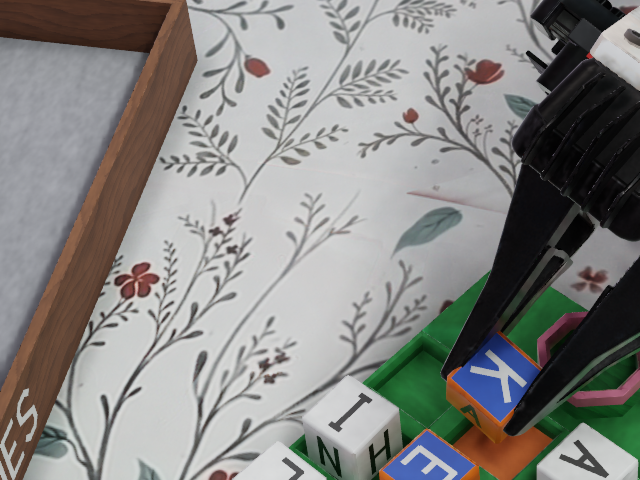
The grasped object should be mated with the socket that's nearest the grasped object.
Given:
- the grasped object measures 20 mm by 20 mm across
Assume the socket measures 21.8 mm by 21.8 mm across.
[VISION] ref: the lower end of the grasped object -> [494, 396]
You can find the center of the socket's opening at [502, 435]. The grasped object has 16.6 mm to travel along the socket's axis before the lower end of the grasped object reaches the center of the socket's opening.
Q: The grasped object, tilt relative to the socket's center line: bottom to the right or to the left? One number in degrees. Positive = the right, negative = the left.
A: -3
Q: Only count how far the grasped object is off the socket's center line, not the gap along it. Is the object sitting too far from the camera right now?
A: Yes
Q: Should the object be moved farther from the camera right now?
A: No
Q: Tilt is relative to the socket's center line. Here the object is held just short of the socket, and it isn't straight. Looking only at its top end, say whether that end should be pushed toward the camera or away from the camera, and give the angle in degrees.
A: Away from the camera, 22°
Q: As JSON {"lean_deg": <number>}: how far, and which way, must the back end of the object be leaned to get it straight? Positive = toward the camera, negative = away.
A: {"lean_deg": -22}
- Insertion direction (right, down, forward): [0.09, 0.66, 0.74]
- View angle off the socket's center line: 36 deg
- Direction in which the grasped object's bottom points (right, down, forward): [0.05, 0.34, 0.94]
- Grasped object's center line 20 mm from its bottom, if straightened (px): [493, 351]
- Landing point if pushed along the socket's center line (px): [496, 432]
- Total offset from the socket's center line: 2 mm
